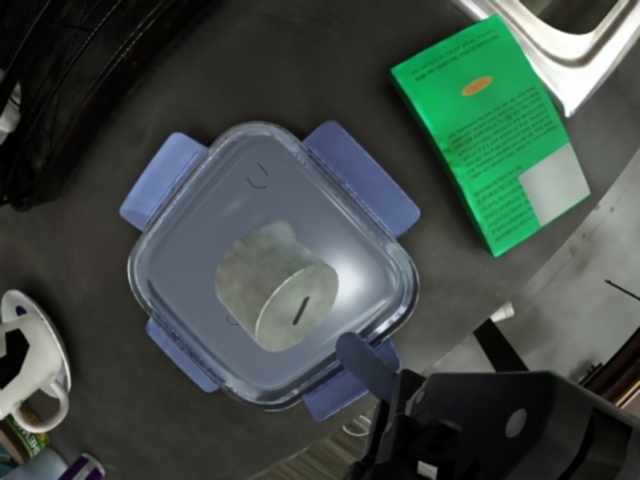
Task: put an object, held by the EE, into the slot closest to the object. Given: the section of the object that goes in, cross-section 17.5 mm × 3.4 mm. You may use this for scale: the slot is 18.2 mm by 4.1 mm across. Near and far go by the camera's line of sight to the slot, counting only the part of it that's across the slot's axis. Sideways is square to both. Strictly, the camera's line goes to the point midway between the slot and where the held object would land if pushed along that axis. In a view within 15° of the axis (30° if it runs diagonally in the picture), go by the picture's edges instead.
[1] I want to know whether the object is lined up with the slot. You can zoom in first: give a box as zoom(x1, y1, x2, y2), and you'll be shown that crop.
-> zoom(260, 280, 420, 440)
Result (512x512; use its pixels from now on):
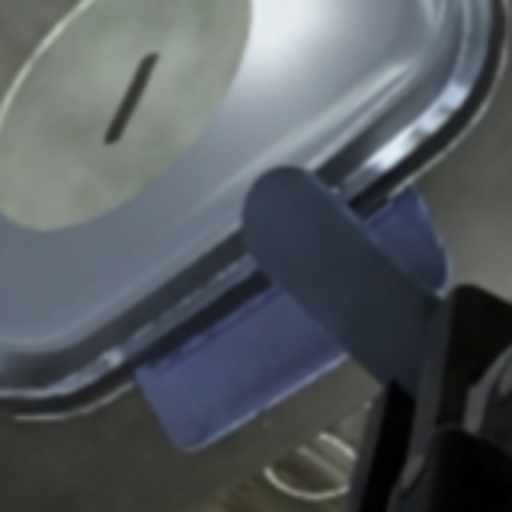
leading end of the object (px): (253, 188)
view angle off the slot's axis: 60 deg
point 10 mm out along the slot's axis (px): (171, 135)
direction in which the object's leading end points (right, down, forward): [-0.61, -0.45, 0.65]
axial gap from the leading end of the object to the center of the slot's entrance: 25.2 mm
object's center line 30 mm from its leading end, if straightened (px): (400, 311)
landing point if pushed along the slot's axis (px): (145, 95)
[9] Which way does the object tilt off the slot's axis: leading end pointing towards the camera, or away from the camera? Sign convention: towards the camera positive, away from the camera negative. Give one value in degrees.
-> -5
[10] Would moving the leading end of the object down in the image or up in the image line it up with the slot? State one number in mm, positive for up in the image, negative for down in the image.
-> -2.1
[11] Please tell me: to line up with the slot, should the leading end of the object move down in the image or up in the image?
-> down
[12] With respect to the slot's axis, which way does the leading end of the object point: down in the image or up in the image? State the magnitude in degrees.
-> up, 3 deg
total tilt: 6 deg
